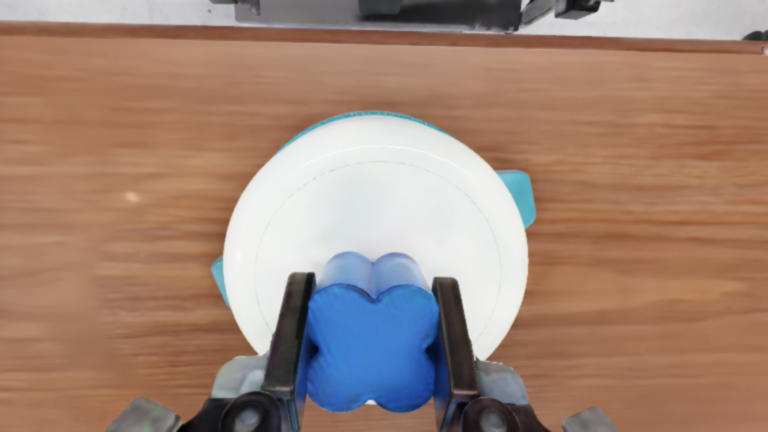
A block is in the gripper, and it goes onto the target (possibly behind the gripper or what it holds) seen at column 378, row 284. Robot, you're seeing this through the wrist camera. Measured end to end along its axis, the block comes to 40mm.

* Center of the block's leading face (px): (371, 300)
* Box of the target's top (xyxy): [229, 136, 521, 404]
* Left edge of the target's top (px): (230, 295)
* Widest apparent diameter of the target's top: 293 px
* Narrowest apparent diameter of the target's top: 266 px
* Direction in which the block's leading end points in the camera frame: [-0.04, -0.13, 0.99]
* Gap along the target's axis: 3.3 mm
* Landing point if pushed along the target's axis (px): (371, 295)

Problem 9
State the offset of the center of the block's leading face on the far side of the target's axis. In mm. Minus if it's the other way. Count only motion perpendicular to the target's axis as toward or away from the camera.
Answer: 4.5

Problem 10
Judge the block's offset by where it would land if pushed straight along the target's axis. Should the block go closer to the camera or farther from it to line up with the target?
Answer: Closer

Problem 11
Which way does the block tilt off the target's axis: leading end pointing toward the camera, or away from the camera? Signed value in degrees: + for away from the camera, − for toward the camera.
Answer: 8.6

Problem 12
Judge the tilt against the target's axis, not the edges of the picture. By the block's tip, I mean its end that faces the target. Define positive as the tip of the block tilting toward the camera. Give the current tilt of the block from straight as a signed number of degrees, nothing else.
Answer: -8.6
